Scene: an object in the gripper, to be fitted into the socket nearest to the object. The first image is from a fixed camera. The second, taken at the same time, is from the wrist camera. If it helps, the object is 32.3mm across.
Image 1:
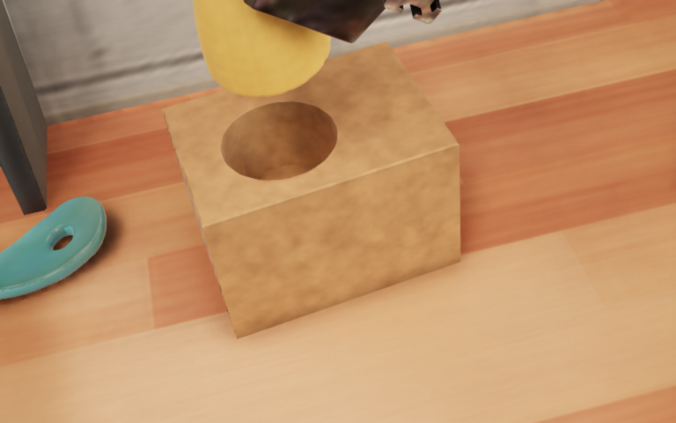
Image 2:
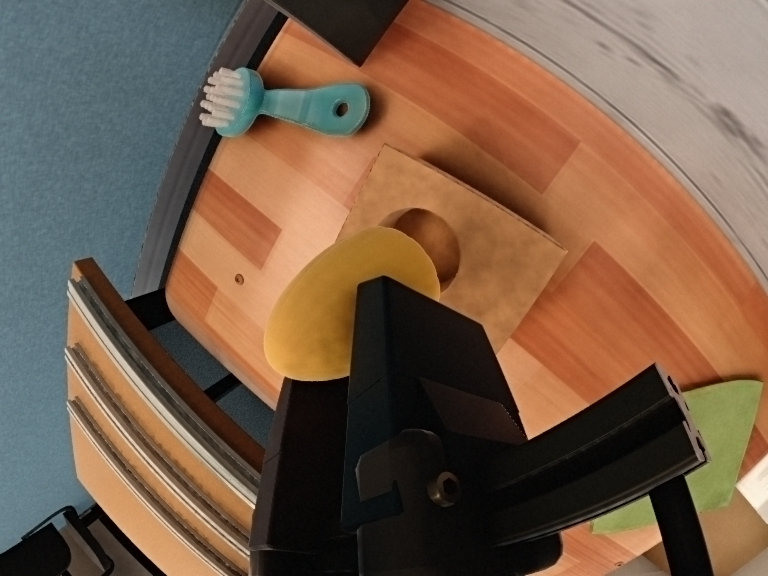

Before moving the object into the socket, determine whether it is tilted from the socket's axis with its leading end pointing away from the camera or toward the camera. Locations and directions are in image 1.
Away

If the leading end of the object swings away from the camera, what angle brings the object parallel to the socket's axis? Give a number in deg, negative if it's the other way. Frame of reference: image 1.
-11

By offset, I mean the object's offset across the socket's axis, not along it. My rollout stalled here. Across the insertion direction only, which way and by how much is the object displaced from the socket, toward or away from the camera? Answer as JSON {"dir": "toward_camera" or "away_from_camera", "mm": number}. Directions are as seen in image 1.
{"dir": "toward_camera", "mm": 2.6}

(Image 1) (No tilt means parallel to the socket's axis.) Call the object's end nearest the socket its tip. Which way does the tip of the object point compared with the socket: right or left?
Right

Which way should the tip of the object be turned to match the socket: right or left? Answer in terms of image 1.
Left
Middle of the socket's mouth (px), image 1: [279, 139]
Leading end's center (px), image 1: [268, 48]
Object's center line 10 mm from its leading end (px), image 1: [259, 21]
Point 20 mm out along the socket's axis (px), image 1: [267, 82]
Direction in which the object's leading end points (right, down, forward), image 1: [0.15, 0.53, 0.84]
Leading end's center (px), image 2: [384, 285]
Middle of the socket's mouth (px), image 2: [413, 255]
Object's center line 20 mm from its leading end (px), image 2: [342, 313]
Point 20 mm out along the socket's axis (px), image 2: [397, 265]
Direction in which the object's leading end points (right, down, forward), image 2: [0.47, -0.32, 0.82]
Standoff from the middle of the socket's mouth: 32.3 mm
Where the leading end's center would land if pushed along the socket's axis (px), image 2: [412, 264]
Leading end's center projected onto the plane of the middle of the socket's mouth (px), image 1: [286, 143]

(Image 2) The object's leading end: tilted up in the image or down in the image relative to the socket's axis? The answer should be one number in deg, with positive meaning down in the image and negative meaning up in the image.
-6

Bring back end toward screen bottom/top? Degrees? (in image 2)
Toward screen top, 6°
